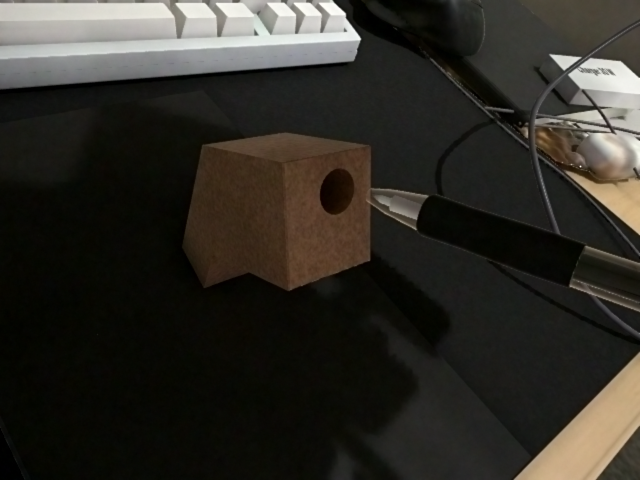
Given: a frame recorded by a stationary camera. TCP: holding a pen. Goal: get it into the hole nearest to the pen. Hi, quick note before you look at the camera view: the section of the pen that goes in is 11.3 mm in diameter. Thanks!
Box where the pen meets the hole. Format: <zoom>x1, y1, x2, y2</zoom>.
<zoom>240, 90, 520, 370</zoom>
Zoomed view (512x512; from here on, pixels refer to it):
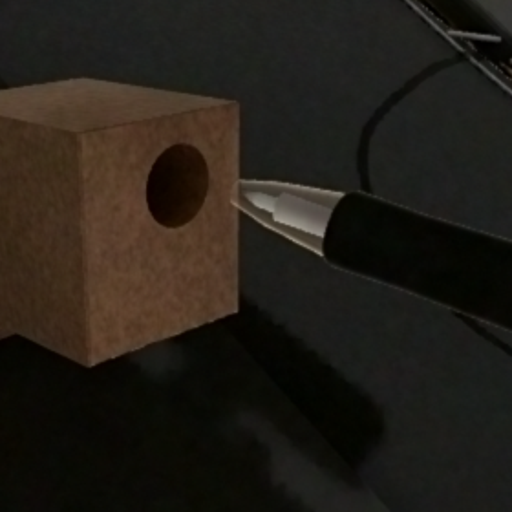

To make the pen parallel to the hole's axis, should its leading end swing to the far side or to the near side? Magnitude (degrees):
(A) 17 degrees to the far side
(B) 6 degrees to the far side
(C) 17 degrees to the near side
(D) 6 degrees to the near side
A

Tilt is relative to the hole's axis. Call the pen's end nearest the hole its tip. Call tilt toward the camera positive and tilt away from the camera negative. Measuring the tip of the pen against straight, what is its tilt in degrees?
+17°

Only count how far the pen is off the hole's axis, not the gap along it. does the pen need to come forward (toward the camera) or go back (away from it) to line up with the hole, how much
forward, 0.8 mm

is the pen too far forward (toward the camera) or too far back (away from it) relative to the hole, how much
too far back, 0.8 mm

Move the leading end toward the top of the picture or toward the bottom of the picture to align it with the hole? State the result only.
down

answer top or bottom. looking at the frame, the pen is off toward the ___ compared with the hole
top

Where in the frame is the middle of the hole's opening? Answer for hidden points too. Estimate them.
(178,186)

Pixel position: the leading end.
(236,191)

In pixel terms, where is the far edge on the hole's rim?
(207,193)

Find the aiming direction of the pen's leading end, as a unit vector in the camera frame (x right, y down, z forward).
[-0.82, -0.33, 0.47]

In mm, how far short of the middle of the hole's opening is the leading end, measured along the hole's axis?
11.3 mm

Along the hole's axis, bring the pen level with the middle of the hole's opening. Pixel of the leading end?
(183,178)
